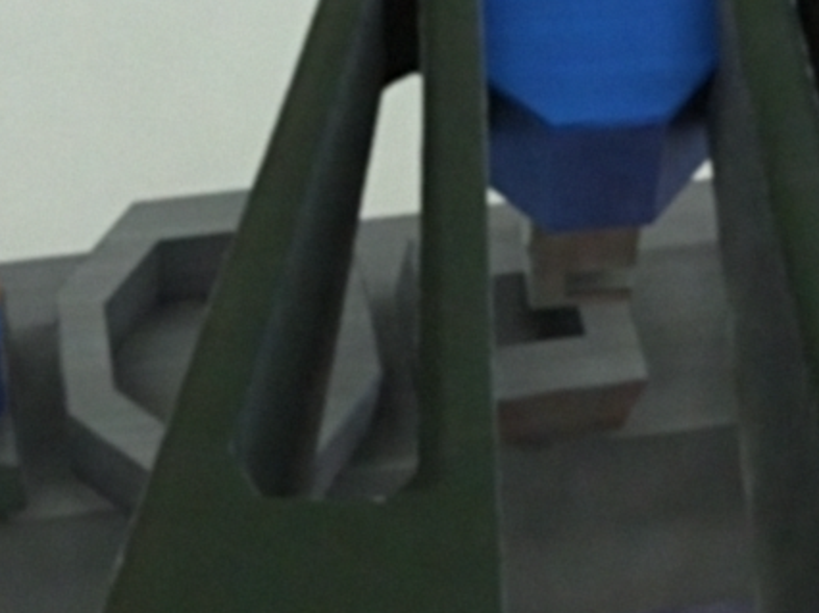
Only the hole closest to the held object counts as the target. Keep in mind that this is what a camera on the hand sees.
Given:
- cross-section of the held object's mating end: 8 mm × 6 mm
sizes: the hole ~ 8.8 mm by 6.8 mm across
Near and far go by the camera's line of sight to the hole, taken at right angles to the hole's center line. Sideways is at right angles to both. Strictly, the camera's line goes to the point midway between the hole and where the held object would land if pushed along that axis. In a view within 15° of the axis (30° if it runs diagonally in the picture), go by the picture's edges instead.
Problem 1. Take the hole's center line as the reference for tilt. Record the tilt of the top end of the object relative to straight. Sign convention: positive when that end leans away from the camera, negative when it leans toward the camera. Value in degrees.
-6°
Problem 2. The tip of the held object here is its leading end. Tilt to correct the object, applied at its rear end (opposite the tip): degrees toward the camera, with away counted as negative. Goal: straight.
-6°
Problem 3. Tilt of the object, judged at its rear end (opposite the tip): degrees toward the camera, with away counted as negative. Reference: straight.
6°
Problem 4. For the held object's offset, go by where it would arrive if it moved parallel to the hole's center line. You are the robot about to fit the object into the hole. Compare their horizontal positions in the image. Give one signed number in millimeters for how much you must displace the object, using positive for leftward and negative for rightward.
+2.4 mm
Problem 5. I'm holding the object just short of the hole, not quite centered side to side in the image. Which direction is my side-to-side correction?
Leftward.
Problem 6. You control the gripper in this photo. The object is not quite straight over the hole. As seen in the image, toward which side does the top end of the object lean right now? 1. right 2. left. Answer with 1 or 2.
2
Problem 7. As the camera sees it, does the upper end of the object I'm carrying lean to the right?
No
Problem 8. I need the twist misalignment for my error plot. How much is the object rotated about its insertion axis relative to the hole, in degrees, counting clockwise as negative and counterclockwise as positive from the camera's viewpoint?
-7°
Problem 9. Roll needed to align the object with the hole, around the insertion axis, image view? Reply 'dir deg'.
ccw 7
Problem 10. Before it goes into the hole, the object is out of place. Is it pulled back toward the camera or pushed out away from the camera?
Pulled back
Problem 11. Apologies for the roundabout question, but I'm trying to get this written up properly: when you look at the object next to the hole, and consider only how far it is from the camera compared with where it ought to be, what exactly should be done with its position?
Move it farther from the camera
